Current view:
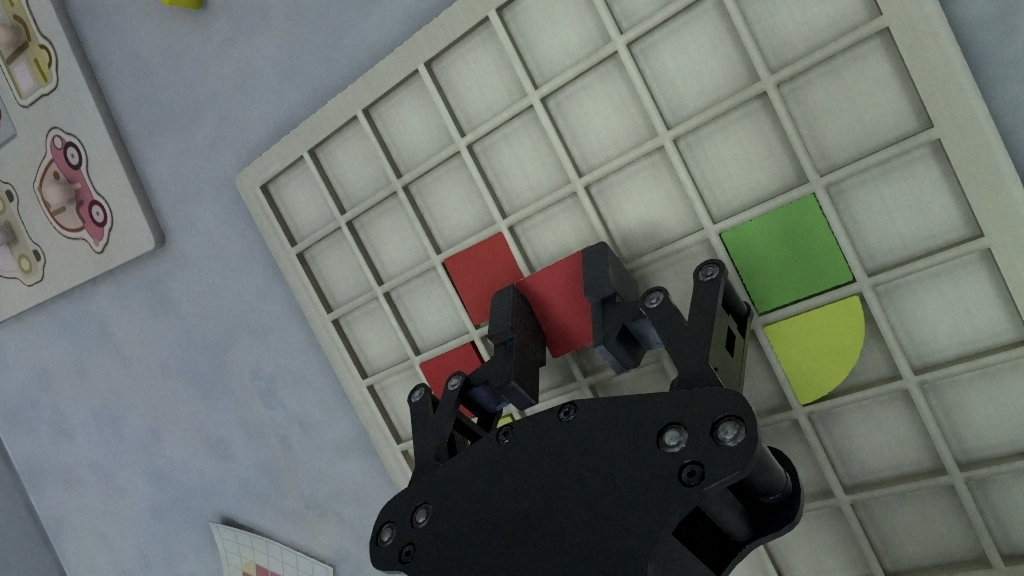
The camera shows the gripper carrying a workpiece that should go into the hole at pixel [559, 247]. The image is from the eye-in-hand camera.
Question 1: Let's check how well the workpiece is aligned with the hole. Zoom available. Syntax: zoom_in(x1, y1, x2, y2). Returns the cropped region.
zoom_in(430, 110, 770, 450)
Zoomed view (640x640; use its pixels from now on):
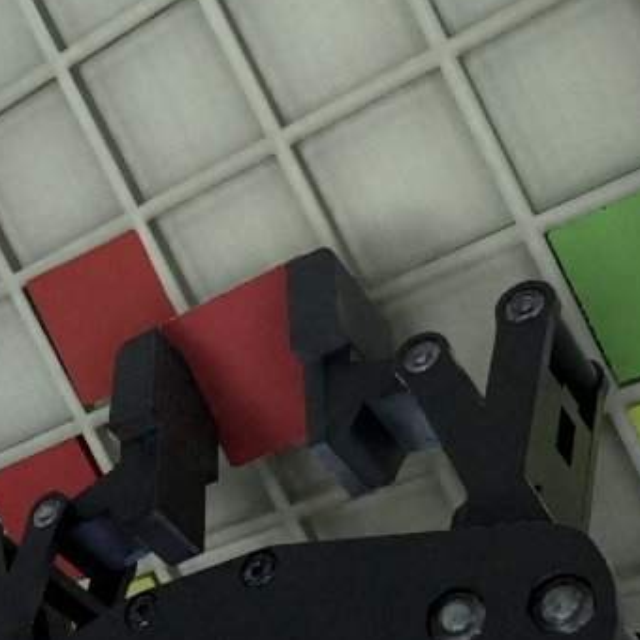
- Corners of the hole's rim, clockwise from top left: (144, 221), (275, 151), (348, 298), (214, 358)
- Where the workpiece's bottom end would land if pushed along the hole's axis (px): (298, 335)
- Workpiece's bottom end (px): (270, 360)
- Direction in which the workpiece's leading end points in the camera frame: [0.37, -0.22, 0.91]
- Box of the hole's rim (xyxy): [144, 151, 348, 358]
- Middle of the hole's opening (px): (243, 259)
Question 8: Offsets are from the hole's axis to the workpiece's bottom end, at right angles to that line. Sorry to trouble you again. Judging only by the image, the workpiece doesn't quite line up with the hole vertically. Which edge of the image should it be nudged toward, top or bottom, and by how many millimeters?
Top, 12 mm
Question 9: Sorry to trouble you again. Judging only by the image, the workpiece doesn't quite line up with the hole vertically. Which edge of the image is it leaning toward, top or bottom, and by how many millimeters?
Bottom, 12 mm
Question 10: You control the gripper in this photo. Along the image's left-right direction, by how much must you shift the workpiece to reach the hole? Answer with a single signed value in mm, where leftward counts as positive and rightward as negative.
+10 mm
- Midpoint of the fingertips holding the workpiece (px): (250, 342)
